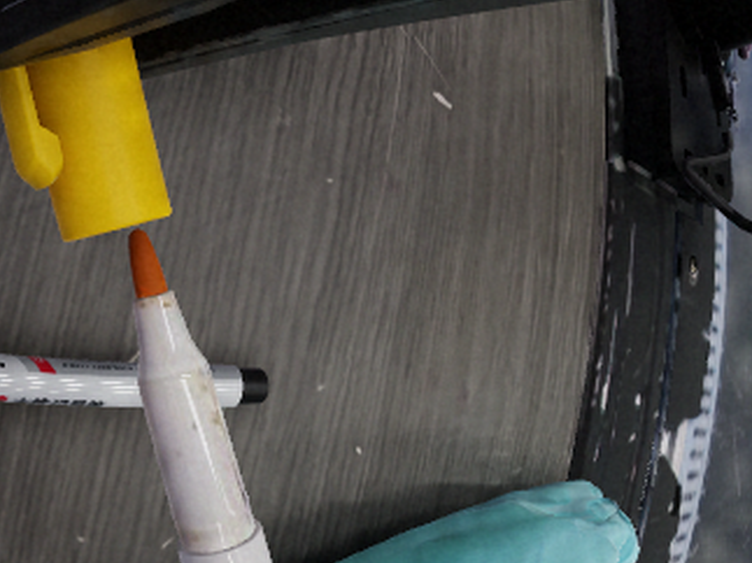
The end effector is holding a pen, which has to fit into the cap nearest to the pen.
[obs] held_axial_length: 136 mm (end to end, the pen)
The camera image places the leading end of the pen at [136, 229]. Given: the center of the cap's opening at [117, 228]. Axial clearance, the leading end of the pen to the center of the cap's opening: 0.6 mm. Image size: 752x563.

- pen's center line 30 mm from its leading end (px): [204, 486]
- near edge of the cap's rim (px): [117, 229]
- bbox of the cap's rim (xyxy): [71, 216, 163, 240]
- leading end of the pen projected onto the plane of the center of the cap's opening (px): [134, 223]
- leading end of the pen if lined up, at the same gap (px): [119, 234]
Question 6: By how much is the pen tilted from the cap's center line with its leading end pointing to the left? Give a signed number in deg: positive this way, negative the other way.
-1
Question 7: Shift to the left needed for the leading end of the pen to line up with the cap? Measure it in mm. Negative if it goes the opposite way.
1.8
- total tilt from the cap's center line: 4°
